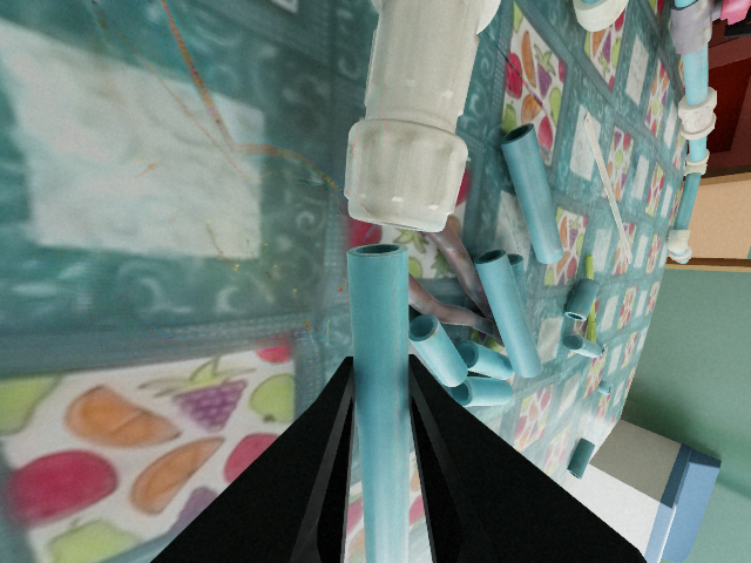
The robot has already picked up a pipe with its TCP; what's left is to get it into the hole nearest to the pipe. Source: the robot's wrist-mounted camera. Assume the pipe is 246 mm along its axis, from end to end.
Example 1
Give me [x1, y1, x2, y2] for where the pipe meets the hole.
[230, 140, 550, 460]
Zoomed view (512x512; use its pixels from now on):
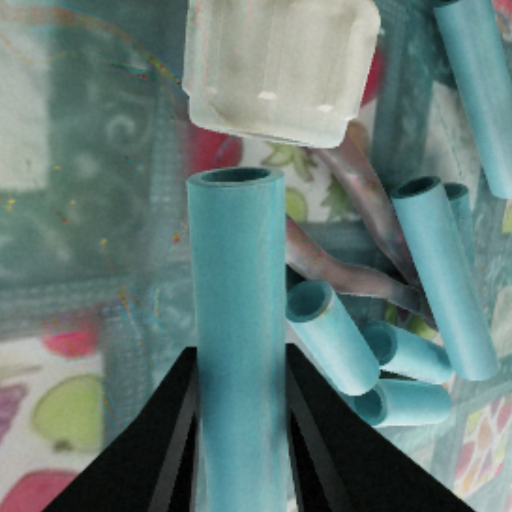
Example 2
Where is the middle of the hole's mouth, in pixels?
(264, 136)
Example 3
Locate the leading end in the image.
(235, 172)
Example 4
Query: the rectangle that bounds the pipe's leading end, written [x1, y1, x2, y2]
[186, 165, 285, 180]
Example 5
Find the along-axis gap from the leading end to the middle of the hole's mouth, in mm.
8.6 mm
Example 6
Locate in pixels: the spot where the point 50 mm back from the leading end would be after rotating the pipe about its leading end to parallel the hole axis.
(200, 386)
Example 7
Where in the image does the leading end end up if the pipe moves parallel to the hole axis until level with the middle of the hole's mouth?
(242, 130)
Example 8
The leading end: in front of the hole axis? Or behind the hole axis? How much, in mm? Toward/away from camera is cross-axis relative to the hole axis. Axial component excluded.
Hard to tell from this view: probably between 16.0 mm in front and 13.0 mm behind. I'd look again from closer, or from another side.
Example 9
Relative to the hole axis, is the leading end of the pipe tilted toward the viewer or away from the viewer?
toward
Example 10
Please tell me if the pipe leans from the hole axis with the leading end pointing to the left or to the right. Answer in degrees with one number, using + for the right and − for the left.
-11
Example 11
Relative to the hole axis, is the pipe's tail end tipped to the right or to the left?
right
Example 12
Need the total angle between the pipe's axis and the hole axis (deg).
13°
